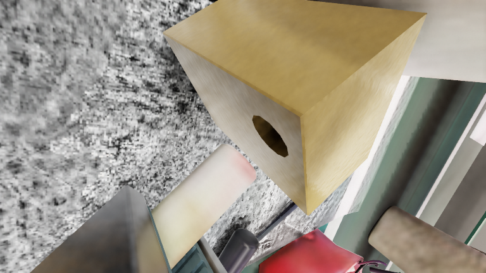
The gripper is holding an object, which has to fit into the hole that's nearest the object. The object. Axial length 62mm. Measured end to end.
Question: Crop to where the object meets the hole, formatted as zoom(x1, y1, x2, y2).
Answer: zoom(130, 23, 380, 273)
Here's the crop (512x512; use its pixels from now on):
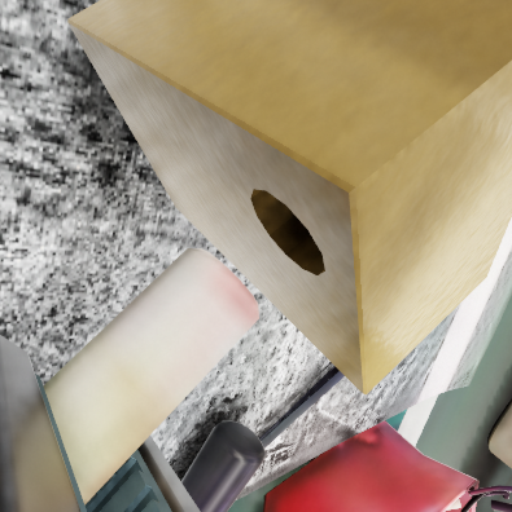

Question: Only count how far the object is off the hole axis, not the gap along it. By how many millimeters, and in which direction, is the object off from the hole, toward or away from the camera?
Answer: 2.2 mm toward the camera

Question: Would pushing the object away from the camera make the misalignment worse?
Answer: No

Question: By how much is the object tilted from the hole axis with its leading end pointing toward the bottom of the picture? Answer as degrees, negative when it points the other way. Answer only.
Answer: -6.3

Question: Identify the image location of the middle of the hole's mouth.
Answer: (285, 232)

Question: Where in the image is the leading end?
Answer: (229, 277)

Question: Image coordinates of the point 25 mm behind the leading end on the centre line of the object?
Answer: (75, 432)

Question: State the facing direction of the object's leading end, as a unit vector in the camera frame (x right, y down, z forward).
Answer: [0.70, -0.68, 0.23]

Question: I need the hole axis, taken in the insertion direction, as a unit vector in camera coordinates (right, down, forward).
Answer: [0.77, -0.60, 0.20]

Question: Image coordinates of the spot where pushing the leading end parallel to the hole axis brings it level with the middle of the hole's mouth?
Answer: (289, 229)
